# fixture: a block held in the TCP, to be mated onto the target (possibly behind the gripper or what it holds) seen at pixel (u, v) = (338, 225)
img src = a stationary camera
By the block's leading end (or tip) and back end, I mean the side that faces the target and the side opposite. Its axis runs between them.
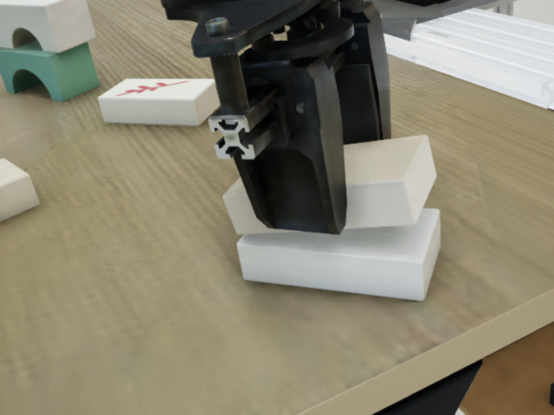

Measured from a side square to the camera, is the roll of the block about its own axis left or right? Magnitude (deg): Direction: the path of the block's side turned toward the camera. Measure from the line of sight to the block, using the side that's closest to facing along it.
Left, 27°

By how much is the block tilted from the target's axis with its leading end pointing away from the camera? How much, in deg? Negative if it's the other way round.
-4

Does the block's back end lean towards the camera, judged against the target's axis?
No

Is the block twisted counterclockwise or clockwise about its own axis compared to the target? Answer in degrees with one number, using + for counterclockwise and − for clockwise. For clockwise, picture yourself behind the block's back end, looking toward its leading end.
-3

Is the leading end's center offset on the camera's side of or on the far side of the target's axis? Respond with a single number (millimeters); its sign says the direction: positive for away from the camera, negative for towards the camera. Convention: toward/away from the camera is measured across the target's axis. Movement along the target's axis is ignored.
0.4
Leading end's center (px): (335, 206)
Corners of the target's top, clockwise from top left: (269, 196), (441, 207), (424, 262), (234, 243)
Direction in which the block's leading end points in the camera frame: [0.30, 0.86, 0.41]
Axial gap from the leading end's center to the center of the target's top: 7.0 mm
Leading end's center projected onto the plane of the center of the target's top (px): (337, 225)
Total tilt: 11°
